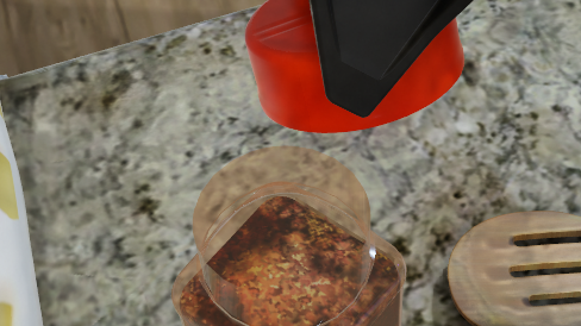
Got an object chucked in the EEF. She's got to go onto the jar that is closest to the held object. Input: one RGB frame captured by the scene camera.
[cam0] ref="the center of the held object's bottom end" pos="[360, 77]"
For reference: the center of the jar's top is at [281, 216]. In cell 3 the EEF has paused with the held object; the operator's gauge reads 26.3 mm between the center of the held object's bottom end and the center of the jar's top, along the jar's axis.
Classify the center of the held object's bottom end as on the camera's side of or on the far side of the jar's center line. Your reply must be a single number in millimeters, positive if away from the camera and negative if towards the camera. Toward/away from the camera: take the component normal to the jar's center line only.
+27

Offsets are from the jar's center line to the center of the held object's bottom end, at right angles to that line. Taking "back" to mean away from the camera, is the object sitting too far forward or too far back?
too far back

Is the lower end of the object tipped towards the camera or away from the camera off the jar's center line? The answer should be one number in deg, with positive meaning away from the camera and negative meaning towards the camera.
-22

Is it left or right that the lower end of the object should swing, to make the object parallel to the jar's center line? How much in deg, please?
left, 9°

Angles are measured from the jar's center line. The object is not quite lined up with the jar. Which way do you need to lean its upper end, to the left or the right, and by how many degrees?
To the right, 9°

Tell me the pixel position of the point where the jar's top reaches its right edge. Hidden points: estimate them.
[372, 210]

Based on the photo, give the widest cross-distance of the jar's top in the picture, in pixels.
180 px

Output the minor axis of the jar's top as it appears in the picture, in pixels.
150 px

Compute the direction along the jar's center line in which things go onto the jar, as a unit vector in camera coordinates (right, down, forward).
[0.08, 0.55, 0.83]

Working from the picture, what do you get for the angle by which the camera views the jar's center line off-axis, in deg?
33°

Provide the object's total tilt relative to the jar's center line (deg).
24°
